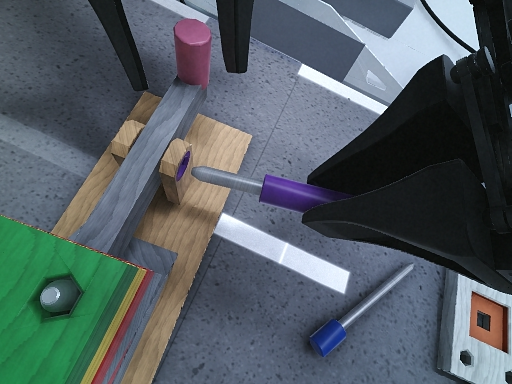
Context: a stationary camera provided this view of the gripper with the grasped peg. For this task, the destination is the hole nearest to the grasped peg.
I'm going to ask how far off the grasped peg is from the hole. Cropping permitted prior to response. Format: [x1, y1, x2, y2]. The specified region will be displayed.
[150, 120, 250, 220]
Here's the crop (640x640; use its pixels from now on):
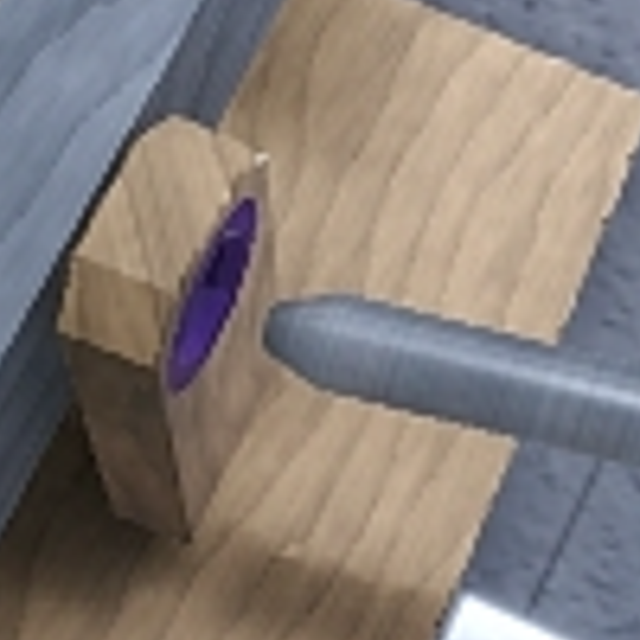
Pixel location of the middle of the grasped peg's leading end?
[270, 326]
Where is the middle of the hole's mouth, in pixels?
[210, 294]
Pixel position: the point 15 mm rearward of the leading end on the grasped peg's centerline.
[455, 372]
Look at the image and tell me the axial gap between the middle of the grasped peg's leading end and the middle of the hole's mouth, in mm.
6.0
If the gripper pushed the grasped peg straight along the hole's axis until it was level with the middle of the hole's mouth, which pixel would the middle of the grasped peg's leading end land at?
[198, 297]
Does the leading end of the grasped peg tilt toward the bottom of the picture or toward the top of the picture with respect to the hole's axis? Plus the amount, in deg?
8° down
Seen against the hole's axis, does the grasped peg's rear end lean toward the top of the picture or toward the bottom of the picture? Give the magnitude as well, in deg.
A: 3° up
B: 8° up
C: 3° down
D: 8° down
B
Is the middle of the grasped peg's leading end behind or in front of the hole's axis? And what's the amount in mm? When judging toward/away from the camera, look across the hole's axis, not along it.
Can't tell exactly from this view: somewhere between 8.0 mm in front and 3.0 mm behind. A closer look or another angle would help.
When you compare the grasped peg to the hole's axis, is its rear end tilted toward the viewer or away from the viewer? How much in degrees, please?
4° toward
